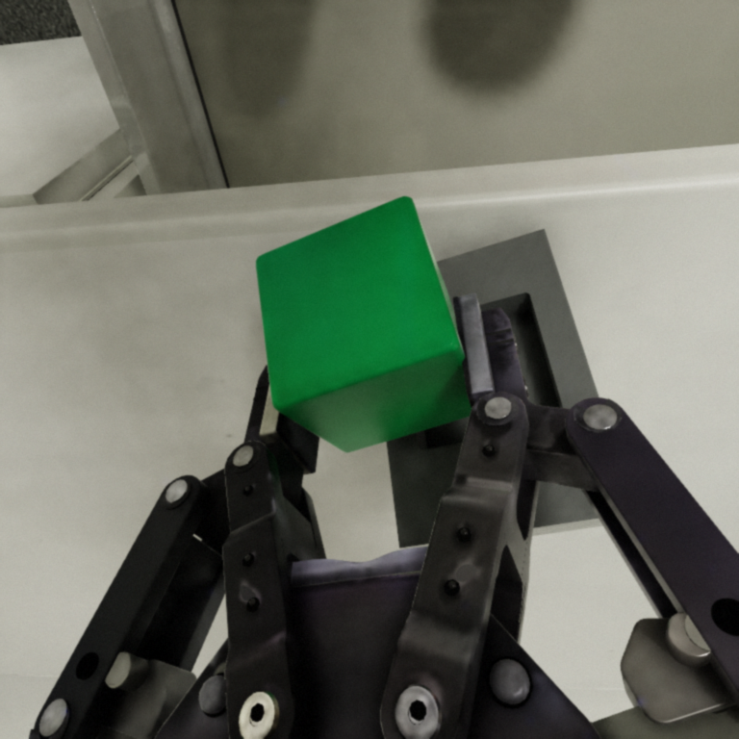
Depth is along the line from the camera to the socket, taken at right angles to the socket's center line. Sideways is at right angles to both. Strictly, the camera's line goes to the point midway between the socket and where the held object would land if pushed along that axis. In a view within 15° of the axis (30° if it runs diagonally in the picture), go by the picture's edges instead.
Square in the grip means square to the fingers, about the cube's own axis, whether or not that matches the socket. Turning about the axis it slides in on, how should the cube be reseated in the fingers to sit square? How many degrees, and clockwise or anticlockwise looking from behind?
7 degrees clockwise
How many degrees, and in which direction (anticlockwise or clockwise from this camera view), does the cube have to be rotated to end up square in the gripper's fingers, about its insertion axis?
7°, clockwise
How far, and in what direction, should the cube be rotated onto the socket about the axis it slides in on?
5 degrees clockwise
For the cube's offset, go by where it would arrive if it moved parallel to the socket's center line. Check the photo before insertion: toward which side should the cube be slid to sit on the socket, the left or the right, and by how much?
The right, 23 mm
